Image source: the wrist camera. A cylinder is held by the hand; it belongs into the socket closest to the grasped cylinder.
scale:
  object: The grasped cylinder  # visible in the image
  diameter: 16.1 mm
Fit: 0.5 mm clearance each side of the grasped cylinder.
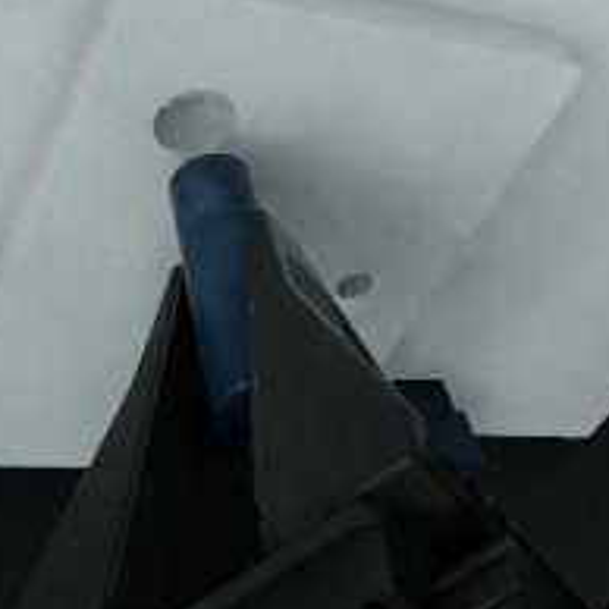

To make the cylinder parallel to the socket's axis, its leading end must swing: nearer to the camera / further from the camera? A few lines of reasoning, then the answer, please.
If it were straight, the cylinder would be seen about 48° from end-on
It's seen about 46° from end-on
Its back end leans 48 - 46 = 2° nearer to the camera, so its leading end points further from the camera
Answer: Nearer

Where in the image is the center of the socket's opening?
[195, 122]

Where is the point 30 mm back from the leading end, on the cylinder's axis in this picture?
[240, 308]

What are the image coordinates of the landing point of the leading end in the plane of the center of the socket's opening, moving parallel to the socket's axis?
[195, 127]

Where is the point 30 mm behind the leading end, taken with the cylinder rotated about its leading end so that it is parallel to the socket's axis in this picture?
[242, 313]
